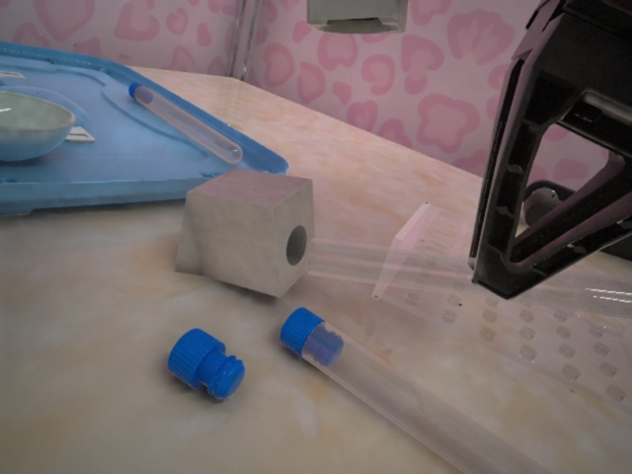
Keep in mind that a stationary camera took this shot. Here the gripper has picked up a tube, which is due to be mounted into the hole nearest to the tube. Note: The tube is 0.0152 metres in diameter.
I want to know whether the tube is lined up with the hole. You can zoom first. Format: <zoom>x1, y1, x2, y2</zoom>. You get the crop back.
<zoom>250, 140, 450, 340</zoom>
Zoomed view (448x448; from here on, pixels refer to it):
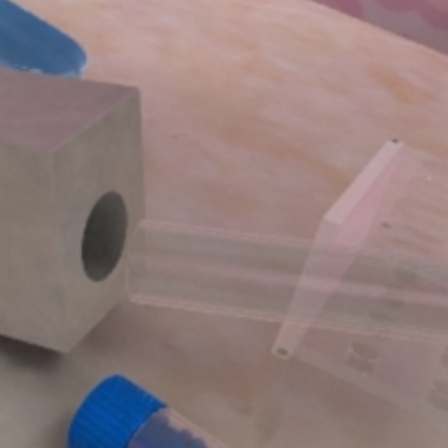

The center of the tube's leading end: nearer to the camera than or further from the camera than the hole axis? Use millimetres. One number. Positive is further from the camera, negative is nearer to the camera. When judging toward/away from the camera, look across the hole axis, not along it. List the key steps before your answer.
Leading end at (137, 260), hole at (105, 236)
Gap along the axis ≈ 5.8 mm
Pushed straight in, it lands at (110, 254)
Its miss has a component of 8.7 px further from the camera
Scale that way ≈ 2.44 px/mm
Offset = 8.7 / 2.44 = 3.6 mm
So: +3.6

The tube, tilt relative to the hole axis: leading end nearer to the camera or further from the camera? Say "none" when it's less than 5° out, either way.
Nearer
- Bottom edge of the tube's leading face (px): (132, 301)
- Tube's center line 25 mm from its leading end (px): (272, 278)
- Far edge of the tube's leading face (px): (147, 262)
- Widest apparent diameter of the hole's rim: 92 px
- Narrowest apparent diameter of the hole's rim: 42 px
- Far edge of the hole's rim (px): (124, 241)
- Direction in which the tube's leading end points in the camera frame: [-0.96, -0.12, 0.24]
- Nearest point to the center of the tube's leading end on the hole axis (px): (133, 242)
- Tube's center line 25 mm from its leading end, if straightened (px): (264, 289)
